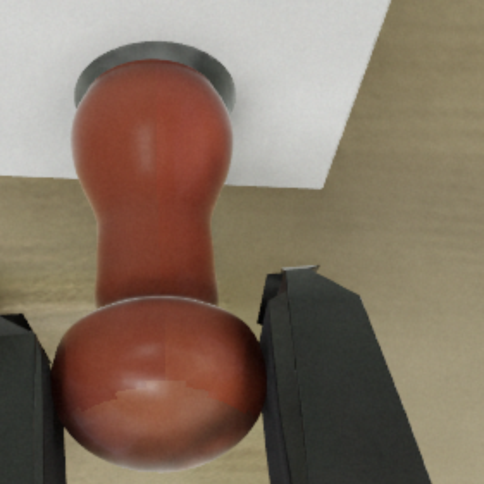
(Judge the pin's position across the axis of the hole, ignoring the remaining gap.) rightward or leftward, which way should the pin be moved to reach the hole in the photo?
rightward
